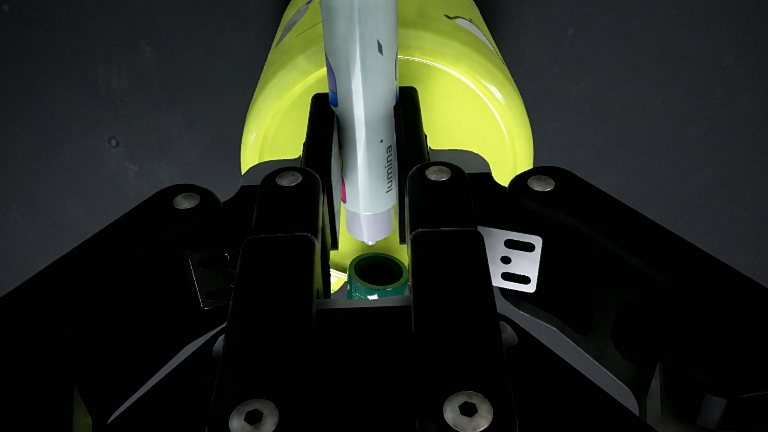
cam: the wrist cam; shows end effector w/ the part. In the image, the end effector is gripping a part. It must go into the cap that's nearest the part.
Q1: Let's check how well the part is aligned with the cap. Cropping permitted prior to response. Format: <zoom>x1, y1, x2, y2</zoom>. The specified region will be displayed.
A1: <zoom>230, 70, 530, 370</zoom>
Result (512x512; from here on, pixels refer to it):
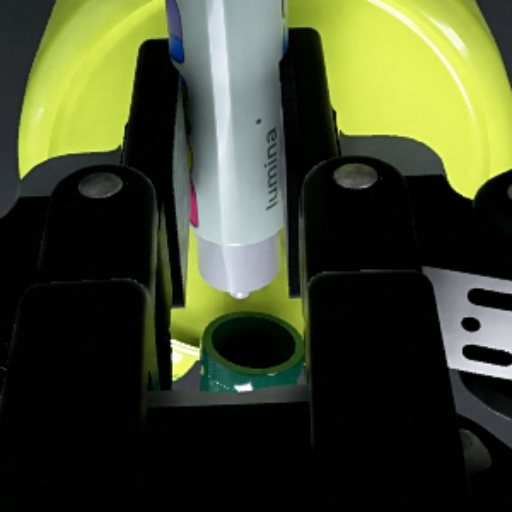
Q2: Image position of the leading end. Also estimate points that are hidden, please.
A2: (240, 295)
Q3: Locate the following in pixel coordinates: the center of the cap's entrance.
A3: (253, 341)
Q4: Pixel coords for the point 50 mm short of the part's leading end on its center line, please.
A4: (226, 41)
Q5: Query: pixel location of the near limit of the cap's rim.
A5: (250, 368)
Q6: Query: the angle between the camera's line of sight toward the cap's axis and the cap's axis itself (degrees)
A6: 53°
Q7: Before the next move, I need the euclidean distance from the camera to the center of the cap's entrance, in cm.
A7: 19.9 cm
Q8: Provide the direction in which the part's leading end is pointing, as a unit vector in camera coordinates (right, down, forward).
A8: [0.02, 0.72, 0.69]
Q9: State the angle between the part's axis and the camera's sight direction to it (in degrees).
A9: 44°
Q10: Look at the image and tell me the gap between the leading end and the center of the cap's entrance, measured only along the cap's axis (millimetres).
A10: 11.9 mm
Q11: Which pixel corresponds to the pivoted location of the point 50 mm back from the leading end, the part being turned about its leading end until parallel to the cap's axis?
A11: (275, 11)
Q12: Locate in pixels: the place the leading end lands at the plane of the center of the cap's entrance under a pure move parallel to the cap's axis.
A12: (233, 351)
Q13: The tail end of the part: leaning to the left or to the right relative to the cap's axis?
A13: Left
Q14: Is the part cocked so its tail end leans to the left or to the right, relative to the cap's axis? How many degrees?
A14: Left, 7°
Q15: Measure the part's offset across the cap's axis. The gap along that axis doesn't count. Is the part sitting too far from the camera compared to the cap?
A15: No
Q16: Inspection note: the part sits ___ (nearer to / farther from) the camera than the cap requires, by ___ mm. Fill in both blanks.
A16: Nearer to, 3.4 mm
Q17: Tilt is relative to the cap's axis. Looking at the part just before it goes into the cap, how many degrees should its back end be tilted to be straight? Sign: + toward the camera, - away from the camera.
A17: -12°
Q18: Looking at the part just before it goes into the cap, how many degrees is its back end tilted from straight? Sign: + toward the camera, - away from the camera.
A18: +12°
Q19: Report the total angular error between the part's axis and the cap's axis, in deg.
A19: 14°
